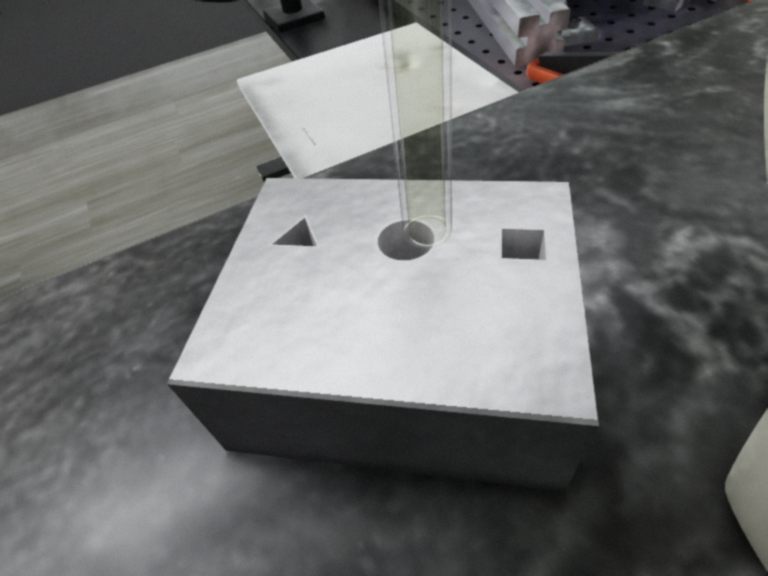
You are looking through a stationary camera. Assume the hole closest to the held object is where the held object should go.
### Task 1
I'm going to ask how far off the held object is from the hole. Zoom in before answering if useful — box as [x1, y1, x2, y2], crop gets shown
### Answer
[310, 50, 630, 370]
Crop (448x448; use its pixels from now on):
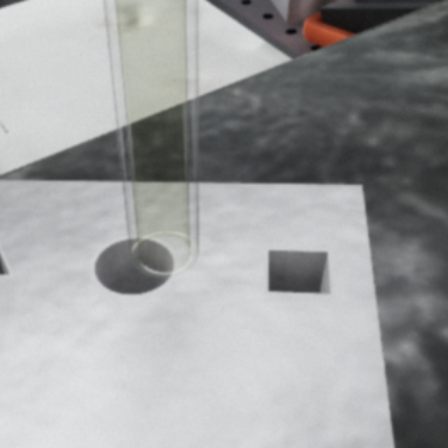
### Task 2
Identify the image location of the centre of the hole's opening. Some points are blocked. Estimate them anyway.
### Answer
[134, 265]
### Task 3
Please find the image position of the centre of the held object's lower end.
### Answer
[164, 254]
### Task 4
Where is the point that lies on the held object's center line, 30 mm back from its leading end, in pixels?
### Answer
[154, 72]
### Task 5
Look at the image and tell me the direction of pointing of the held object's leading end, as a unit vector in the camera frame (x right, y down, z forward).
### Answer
[0.11, 0.64, 0.76]
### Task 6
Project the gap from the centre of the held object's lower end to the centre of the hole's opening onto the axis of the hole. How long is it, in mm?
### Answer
9.7 mm
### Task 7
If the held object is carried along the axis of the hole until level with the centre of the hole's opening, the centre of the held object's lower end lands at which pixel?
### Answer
[166, 297]
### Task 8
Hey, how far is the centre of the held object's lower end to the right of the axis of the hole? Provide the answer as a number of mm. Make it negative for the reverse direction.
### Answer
5.0
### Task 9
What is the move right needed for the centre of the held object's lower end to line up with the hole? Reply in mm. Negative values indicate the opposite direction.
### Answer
-5.0
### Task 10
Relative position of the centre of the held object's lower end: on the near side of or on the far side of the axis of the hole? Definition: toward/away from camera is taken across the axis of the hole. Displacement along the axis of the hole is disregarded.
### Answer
near side
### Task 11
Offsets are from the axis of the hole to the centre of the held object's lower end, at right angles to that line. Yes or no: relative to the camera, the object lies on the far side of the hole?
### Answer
No
